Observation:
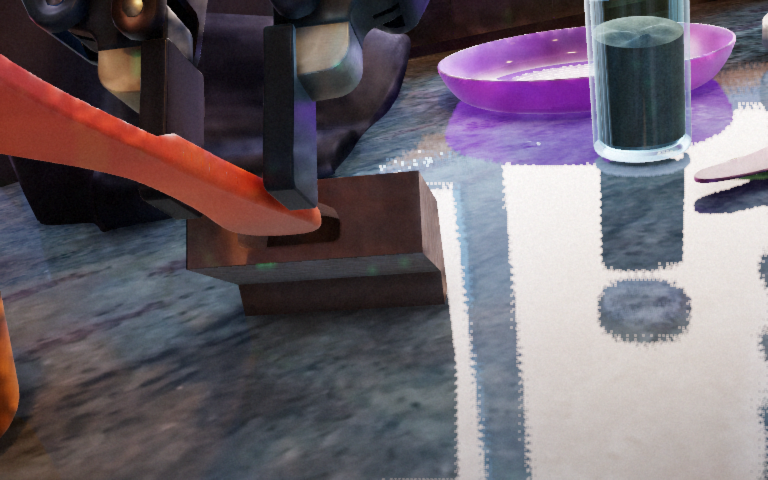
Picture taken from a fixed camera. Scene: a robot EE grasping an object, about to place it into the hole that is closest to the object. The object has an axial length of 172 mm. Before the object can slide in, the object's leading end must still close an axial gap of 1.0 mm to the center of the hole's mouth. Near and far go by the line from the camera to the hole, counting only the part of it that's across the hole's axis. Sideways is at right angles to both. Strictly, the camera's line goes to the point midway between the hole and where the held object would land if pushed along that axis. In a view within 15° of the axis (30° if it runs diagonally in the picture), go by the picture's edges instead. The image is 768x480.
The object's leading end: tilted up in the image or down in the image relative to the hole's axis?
Up

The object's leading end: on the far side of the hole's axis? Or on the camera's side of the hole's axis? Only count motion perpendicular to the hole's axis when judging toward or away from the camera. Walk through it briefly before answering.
Leading end at (289, 220), hole at (288, 221)
Gap along the axis ≈ 1.0 mm
Pushed straight in, it lands at (290, 221)
Its miss has a component of 2.3 px towards the camera
Scale that way ≈ 3.36 px/mm
Offset = 2.3 / 3.36 = 0.7 mm
So: Camera's side

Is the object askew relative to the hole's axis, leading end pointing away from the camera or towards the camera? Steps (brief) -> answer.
Leading end at (289, 220)
50 mm back along its center line: (221, 189)
If it were straight, that would be at (218, 178)
The difference has a component of 8.2 px towards the camera
At about 4.22 px/mm, that's 8.2 / 4.22 = 1.9 mm
Its tail end leans asin(1.9 / 50) = 2° that way, so its leading end points away from the camera
So: Away
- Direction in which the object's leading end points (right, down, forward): [0.18, 0.11, 0.98]
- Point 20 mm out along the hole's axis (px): (263, 207)
